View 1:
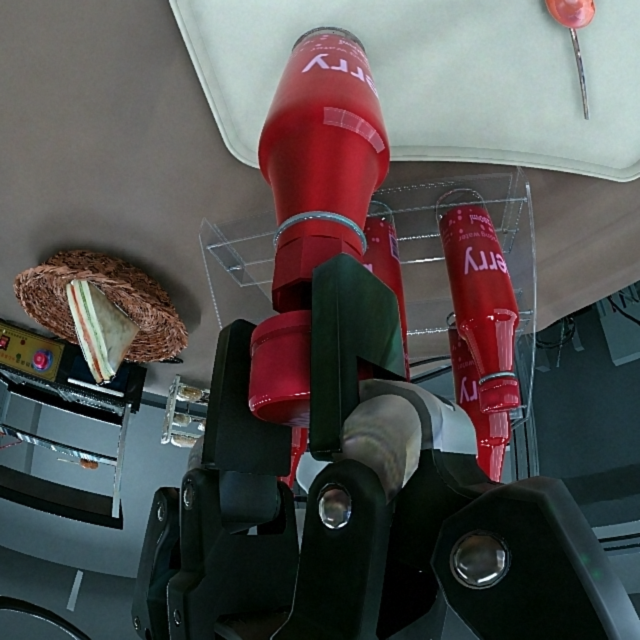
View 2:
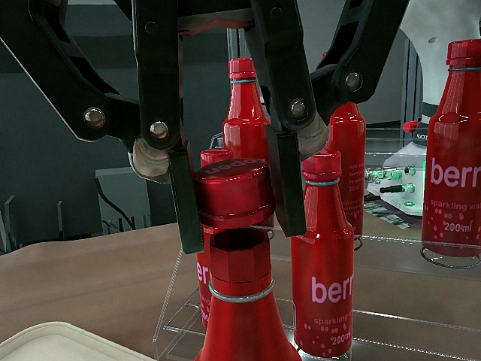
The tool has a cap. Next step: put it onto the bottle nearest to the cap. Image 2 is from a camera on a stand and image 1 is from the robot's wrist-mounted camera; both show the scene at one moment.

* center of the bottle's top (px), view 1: x=316, y=304
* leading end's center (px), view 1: x=313, y=343
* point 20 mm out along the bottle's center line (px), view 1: x=312, y=381
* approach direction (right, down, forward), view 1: [0.04, -0.89, 0.46]
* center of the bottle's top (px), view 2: x=239, y=238
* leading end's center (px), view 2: x=237, y=211
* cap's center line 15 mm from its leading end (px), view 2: x=231, y=173
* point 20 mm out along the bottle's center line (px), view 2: x=235, y=188
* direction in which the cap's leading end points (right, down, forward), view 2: [0.14, 0.95, 0.29]
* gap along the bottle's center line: 11 mm
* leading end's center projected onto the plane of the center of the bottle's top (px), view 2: x=238, y=238
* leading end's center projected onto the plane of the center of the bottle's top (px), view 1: x=315, y=303
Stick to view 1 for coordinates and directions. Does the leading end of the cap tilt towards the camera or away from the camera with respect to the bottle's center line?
away
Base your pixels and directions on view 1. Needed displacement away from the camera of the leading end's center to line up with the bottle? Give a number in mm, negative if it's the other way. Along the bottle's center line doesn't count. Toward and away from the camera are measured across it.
0
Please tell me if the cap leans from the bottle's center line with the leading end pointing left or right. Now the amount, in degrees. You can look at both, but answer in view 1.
left, 2 deg
